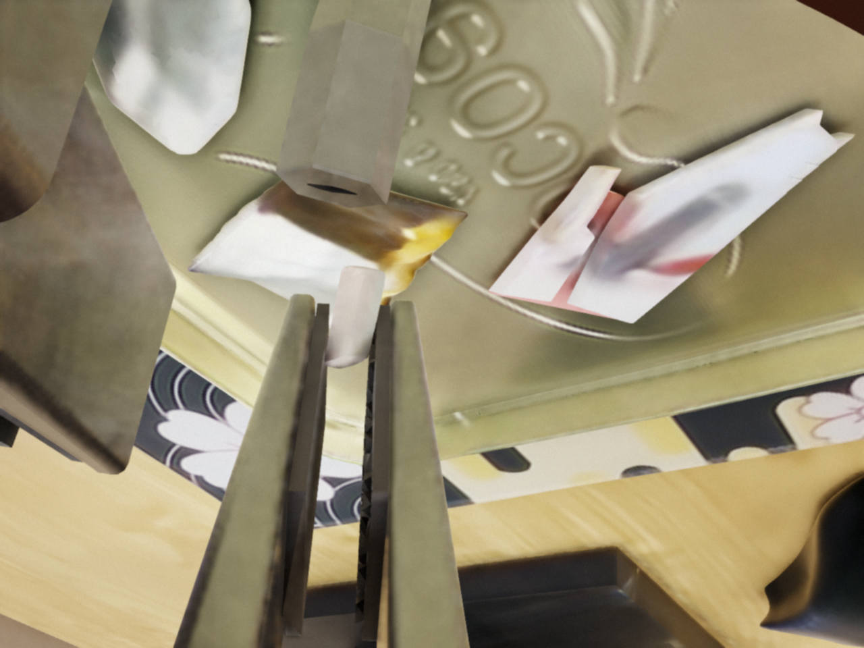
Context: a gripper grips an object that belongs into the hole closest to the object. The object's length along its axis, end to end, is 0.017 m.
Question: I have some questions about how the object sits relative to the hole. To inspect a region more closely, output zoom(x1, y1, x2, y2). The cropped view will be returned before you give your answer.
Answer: zoom(270, 120, 610, 460)
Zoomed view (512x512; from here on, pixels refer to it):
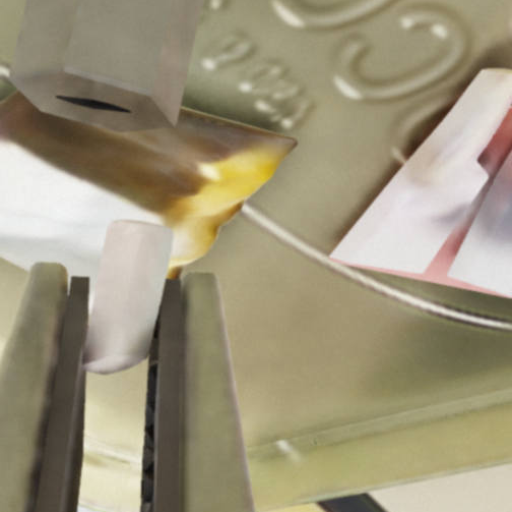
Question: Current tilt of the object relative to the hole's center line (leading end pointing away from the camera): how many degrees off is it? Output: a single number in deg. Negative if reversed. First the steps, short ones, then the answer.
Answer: If it were straight, the object would be seen about 77° from end-on
It's seen about 73° from end-on
Its back end leans 77 - 73 = 4° closer to the camera, so its leading end points farther from the camera
Answer: 4
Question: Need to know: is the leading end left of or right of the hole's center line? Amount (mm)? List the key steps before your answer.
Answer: Leading end at (143, 221), hole at (93, 104)
Gap along the axis ≈ 11.5 mm
Pushed straight in, it lands at (165, 118)
Its miss has a component of 73.8 px right
Scale that way ≈ 9.4 px/mm
Offset = 73.8 / 9.4 = 7.9 mm
Answer: 7.9 mm right
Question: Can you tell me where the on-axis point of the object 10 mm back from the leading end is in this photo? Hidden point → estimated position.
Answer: (124, 311)
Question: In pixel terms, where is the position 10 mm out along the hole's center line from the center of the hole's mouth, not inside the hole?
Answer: (72, 193)
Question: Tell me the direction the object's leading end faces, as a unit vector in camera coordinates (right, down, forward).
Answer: [0.18, -0.95, 0.25]
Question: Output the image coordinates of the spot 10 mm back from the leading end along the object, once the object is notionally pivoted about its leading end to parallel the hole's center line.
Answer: (123, 312)
